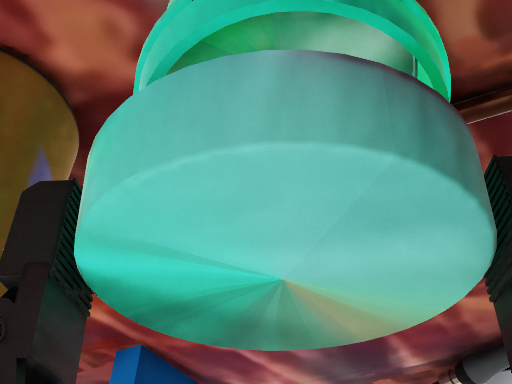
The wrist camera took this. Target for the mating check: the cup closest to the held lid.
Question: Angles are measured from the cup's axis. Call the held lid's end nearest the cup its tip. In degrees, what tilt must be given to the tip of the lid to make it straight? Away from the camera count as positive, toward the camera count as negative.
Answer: +9°
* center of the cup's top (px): (292, 145)
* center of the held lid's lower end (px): (280, 200)
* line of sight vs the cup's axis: 40 degrees
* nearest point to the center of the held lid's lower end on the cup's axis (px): (295, 198)
